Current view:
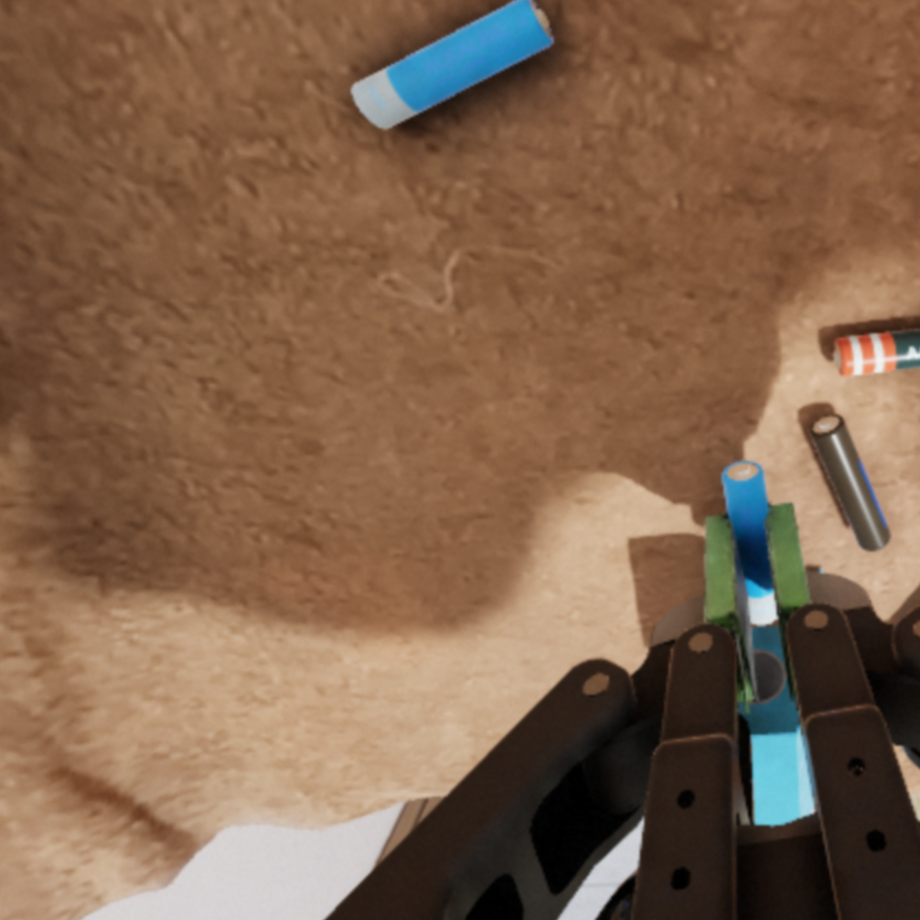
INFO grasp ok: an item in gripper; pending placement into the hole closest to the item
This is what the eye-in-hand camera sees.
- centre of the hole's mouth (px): (756, 675)
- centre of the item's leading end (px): (763, 610)
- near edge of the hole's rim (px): (757, 701)
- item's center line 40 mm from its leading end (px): (744, 482)
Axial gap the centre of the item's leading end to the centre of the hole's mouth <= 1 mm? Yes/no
no
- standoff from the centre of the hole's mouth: 10.8 mm
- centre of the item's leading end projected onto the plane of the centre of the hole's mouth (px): (765, 641)
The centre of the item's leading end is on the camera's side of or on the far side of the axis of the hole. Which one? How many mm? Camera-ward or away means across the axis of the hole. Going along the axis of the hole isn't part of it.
far side, 10.3 mm
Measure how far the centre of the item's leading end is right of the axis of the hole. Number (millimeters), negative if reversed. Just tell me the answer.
3.0
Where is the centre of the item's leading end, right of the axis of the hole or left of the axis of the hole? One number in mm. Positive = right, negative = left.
3.0
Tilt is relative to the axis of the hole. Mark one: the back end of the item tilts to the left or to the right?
left
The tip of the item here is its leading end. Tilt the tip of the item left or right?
Left
